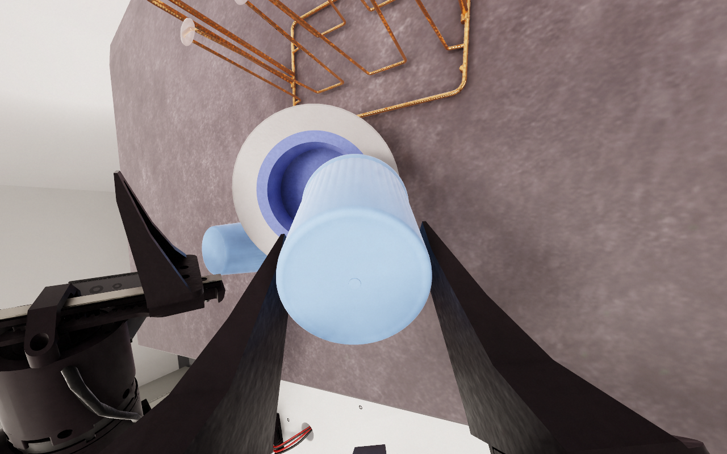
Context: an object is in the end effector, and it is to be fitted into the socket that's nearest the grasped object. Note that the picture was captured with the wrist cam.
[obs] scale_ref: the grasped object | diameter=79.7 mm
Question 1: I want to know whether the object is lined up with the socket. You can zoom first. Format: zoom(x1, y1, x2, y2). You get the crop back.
zoom(150, 40, 490, 380)
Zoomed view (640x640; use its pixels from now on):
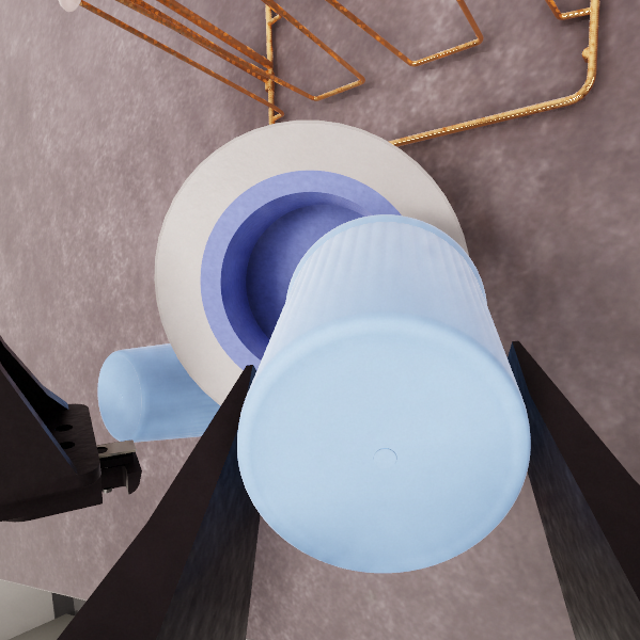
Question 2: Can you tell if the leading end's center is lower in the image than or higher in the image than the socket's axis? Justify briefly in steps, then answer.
Leading end at [387, 318], socket at [314, 288]
Gap along the axis ≈ 22.2 mm
Pushed straight in, it lands at [387, 313]
Its miss has a component of 25.4 px down in the image
Scale that way ≈ 2.26 px/mm
Offset = 25.4 / 2.26 = 11.2 mm
=> Lower
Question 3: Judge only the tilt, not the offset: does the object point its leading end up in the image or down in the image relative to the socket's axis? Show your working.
Leading end at [387, 318]
50 mm back along its center line: [386, 360]
If it were straight, that would be at [385, 334]
The difference has a component of 26.6 px down in the image
At about 3.35 px/mm, that's 26.6 / 3.35 = 7.9 mm
Its tail end leans asin(7.9 / 50) = 9° that way, so its leading end points up in the image
=> Up
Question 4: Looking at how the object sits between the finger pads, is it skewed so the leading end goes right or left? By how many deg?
0°
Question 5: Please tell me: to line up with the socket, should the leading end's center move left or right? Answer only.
Left
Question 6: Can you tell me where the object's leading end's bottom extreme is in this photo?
[387, 408]
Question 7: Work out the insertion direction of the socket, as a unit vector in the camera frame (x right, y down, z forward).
[-0.02, -0.17, 0.99]
